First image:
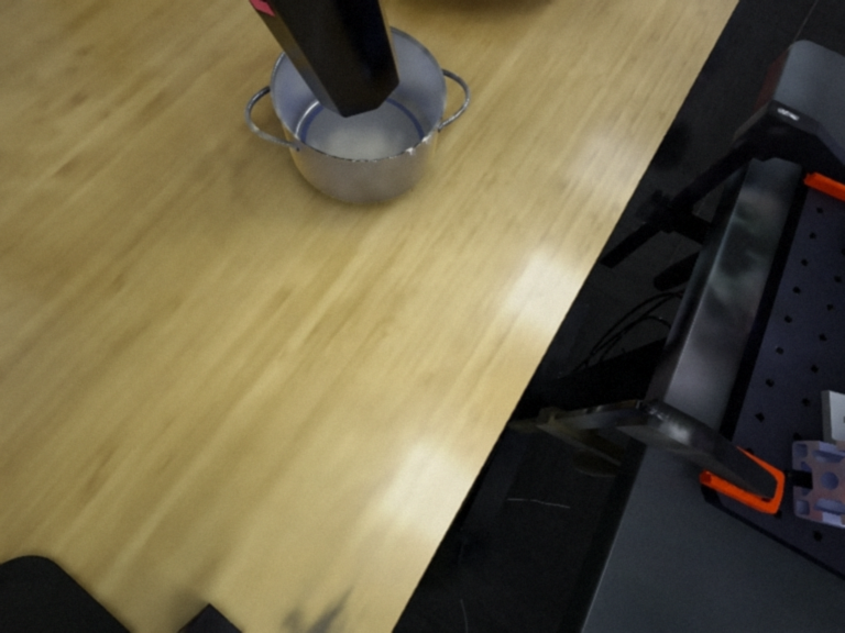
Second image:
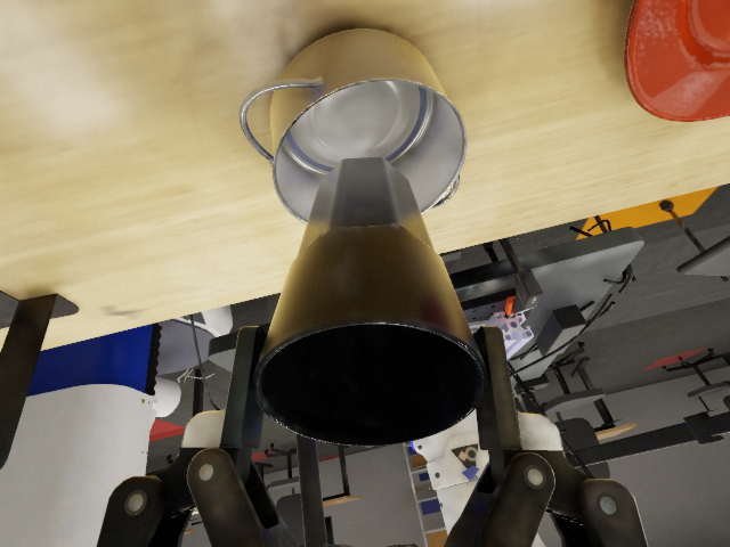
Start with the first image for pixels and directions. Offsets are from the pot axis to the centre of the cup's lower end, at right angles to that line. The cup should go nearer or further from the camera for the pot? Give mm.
Further, 10 mm.
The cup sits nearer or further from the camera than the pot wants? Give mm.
Nearer, 10 mm.
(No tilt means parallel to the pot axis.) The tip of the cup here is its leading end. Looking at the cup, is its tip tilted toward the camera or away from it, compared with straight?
toward
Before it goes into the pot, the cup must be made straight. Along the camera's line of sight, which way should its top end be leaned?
Toward the camera
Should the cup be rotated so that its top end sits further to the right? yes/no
yes
